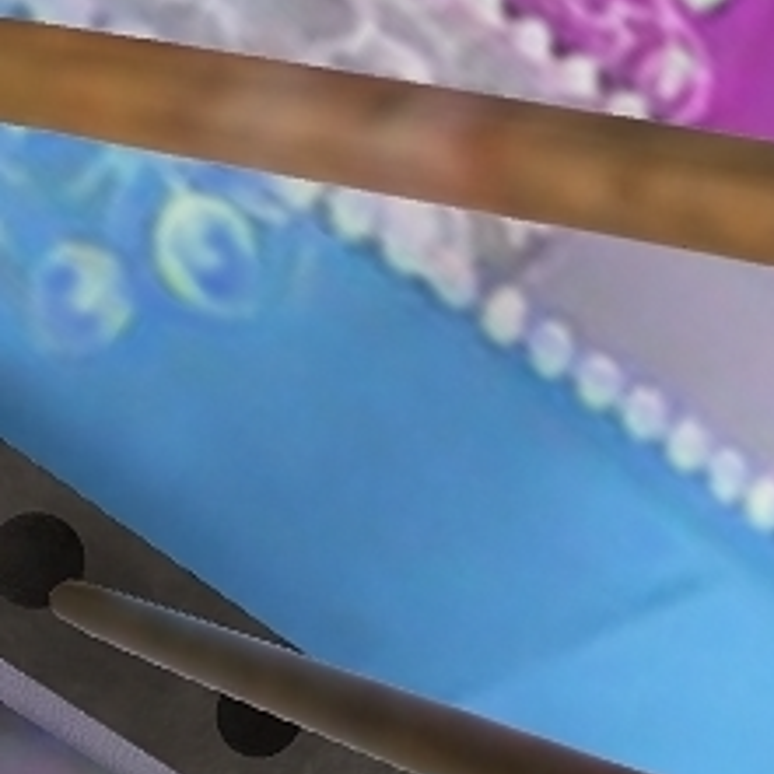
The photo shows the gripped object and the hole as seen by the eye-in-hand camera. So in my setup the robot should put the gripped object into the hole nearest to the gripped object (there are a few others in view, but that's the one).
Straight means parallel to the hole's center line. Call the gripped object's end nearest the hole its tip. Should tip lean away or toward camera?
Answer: toward
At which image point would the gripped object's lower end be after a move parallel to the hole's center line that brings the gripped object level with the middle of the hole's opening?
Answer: (28, 588)
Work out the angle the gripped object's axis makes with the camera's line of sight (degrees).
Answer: 18
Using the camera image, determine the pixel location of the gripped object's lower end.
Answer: (64, 598)
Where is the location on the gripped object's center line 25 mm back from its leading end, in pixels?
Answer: (141, 626)
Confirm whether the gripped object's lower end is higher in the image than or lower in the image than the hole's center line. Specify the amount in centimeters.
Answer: 0.3 cm lower
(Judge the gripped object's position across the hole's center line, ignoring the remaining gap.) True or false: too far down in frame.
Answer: True
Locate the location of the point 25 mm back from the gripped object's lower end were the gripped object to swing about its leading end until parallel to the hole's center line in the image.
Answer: (154, 620)
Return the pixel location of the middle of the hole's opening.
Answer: (36, 560)
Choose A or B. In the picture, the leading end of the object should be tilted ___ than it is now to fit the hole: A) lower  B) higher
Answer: A
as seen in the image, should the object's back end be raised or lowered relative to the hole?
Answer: it should be raised.
